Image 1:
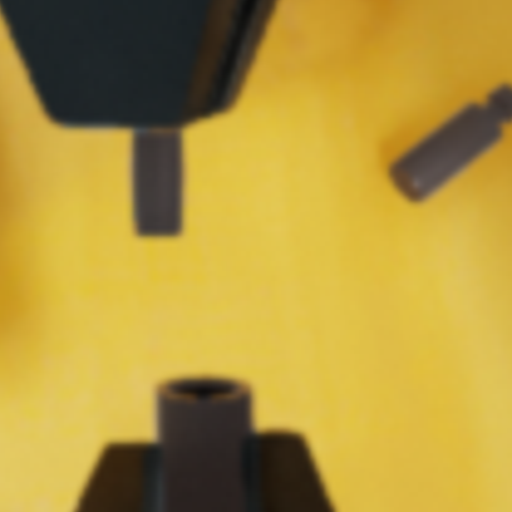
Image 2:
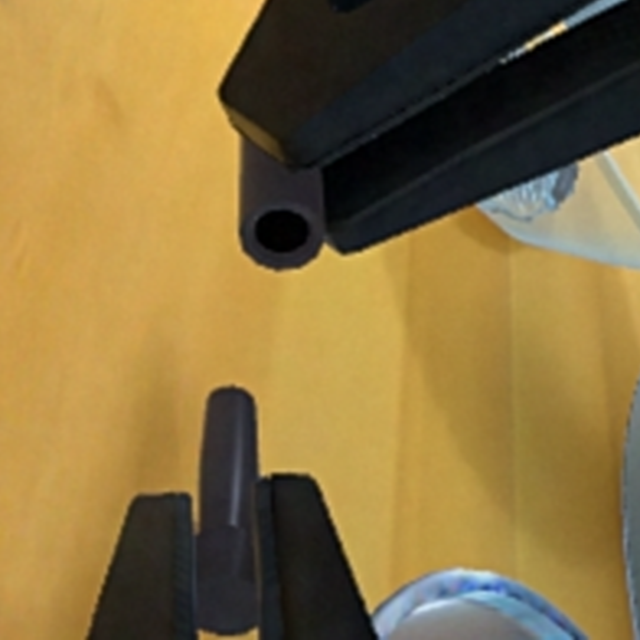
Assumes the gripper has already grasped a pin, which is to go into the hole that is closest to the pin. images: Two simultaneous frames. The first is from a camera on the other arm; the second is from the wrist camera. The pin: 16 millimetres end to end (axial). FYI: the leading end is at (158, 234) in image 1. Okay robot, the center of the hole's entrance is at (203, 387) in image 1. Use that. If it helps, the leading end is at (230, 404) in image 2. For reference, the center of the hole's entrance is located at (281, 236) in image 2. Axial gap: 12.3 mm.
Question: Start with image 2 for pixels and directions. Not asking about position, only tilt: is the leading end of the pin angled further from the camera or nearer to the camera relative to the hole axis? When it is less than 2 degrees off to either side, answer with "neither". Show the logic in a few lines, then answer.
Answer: Leading end at (230, 404)
10 mm back along its center line: (227, 522)
If it were straight, that would be at (227, 522)
The difference has a component of 0.3 px further from the camera
At about 9.17 px/mm, that's 0.3 / 9.17 = 0.0 mm
Its rear end leans asin(0.0 / 10) = 0° that way
So: neither

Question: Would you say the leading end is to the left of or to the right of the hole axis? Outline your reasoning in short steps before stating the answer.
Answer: Leading end at (230, 404), hole at (281, 236)
Gap along the axis ≈ 12.3 mm
Pushed straight in, it lands at (233, 289)
Its miss has a component of 47.8 px to the left
Scale that way ≈ 10.23 px/mm
Offset = 47.8 / 10.23 = 4.7 mm
So: Left

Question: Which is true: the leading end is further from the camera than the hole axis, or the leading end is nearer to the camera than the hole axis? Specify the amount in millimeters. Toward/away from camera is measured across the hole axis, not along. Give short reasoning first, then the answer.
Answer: Image 2: leading end at (230, 404), hole at (281, 236)
Image 1: leading end at (158, 234), hole at (203, 387)
Let g be the gap along the axis, d the offset away from image 2's camera, and s the offset to the right in image 2
s ≈ -4.7 mm
In image 2 it looks 13.2 mm out along the axis: 0.7 g + 0.72 d + 0.02 s = 13.2
In image 1 it looks 13.6 mm out along the axis: 0.97 g + 0.1 d - 0.21 s = 13.6
Solving: g = 12.3 mm, d = 6.5 mm
So: 6.5 mm further

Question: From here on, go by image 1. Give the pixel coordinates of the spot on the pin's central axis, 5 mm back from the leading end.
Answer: (157, 180)

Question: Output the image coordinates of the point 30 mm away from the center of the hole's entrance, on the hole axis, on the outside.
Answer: (196, 40)

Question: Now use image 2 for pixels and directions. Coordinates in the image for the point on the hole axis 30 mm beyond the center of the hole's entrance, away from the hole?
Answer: (290, 569)

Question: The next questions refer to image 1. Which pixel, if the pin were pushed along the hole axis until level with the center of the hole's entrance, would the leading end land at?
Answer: (161, 368)

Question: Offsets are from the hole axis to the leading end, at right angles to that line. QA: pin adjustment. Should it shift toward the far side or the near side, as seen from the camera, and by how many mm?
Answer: Near side, 7.2 mm

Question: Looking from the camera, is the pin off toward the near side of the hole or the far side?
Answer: Far side

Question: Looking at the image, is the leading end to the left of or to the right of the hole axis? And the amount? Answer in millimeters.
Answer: 3.8 mm left

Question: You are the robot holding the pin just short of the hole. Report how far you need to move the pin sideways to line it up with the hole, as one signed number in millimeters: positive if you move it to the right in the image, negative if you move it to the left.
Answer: +3.8 mm
